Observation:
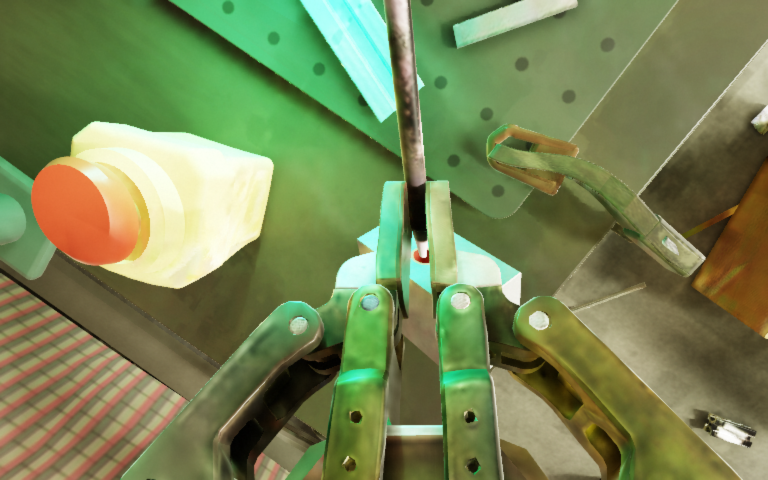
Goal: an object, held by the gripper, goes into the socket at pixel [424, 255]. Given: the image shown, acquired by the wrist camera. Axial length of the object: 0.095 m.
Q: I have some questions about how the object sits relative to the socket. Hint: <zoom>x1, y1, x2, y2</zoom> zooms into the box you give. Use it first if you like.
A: <zoom>360, 190, 490, 320</zoom>
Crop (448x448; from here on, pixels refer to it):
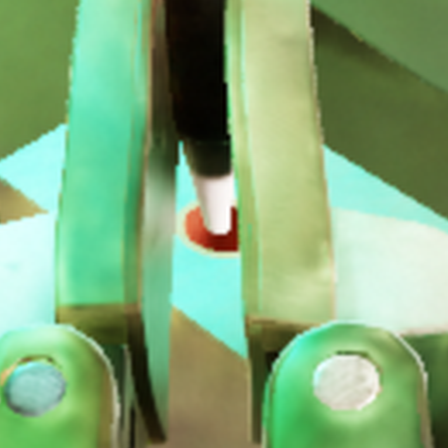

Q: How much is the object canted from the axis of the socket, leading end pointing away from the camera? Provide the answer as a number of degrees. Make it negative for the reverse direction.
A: -1

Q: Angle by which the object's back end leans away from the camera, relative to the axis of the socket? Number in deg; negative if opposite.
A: 1

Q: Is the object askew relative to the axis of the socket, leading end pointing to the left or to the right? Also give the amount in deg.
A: Left, 1°

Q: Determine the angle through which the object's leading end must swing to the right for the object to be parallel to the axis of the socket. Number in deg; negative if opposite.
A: 1

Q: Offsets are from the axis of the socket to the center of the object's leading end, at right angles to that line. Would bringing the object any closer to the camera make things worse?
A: Yes

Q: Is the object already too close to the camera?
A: Yes

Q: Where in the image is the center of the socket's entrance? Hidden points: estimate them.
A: [220, 227]

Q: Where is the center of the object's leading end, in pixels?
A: [217, 227]

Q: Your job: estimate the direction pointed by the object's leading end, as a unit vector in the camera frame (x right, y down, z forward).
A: [0.13, 0.77, 0.62]

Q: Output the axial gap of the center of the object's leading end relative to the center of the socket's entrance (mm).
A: 6.1 mm

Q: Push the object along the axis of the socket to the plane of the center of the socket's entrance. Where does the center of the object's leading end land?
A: [222, 271]

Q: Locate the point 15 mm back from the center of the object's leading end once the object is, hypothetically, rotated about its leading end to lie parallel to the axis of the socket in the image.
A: [203, 111]
